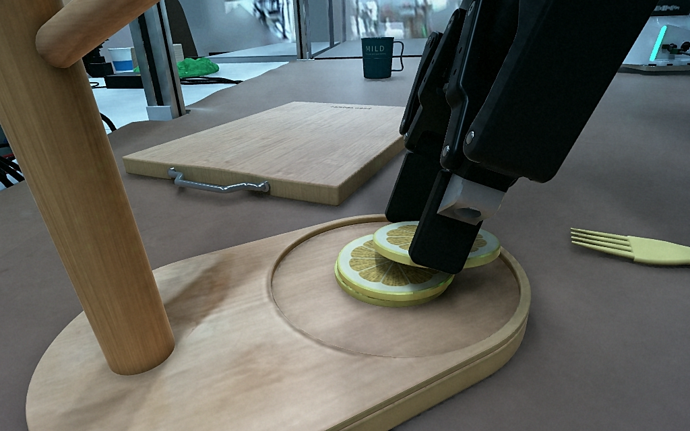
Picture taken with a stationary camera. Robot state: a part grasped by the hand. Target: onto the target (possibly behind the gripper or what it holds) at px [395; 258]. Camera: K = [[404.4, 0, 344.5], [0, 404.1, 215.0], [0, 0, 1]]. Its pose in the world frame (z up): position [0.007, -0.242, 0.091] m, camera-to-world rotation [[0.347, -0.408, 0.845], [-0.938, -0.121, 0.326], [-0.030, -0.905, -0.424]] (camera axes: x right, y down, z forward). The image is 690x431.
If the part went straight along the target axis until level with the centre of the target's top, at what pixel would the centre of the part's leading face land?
(433,263)
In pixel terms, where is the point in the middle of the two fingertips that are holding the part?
(413,249)
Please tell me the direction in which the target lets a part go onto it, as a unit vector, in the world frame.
[0.00, 0.00, -1.00]
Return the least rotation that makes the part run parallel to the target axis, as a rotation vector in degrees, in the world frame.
[2, -10, 0]
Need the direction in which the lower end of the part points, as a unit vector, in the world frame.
[-0.17, -0.04, -0.98]
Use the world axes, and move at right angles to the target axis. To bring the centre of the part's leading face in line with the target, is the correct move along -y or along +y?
+y
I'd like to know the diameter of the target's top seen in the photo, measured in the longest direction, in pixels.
120 px
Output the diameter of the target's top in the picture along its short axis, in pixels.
61 px
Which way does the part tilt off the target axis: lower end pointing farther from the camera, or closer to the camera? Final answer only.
Closer
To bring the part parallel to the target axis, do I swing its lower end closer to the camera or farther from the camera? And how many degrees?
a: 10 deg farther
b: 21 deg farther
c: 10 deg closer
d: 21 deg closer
a
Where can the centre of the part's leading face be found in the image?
(434,245)
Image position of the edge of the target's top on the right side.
(456,262)
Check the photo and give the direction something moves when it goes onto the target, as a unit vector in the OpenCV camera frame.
[0.03, 0.90, 0.42]
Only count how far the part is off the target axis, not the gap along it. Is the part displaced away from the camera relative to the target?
No
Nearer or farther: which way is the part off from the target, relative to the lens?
Nearer
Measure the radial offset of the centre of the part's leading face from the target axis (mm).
18.5 mm
